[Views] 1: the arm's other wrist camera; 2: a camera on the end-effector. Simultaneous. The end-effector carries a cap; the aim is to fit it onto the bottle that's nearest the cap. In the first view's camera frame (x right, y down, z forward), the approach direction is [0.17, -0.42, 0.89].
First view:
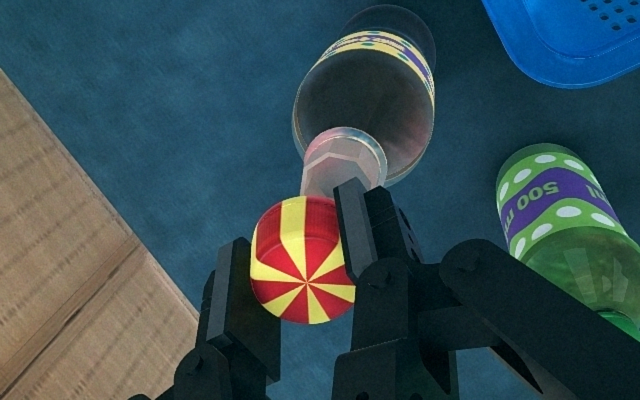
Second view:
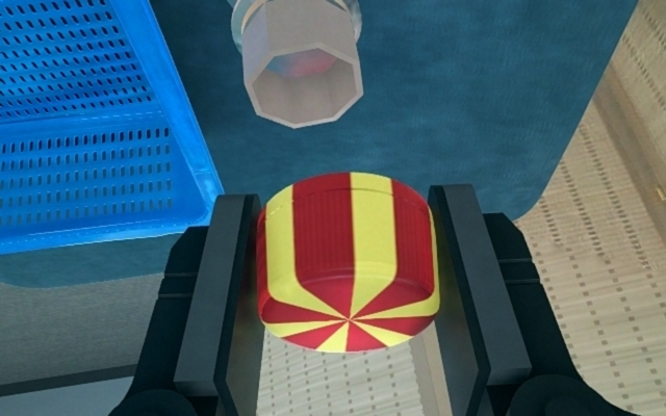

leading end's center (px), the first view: [308, 244]
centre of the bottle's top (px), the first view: [337, 188]
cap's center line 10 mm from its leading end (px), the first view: [307, 264]
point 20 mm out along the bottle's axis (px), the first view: [327, 215]
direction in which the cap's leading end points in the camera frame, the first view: [0.02, -0.48, 0.88]
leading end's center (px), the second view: [345, 229]
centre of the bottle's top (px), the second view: [305, 89]
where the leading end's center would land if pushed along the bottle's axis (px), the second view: [322, 86]
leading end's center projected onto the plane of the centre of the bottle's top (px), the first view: [328, 193]

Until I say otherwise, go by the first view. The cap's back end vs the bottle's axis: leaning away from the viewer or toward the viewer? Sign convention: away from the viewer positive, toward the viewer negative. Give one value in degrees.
1

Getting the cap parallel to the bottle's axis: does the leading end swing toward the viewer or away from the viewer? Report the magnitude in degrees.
1 degree away

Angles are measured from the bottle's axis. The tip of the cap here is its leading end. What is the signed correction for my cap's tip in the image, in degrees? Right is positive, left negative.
10°

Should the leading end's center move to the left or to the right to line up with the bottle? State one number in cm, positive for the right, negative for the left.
0.22

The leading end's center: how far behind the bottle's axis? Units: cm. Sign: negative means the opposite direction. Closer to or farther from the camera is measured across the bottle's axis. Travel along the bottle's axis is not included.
0.28

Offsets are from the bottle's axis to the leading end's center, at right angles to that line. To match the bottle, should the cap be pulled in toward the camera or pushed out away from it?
Pulled in
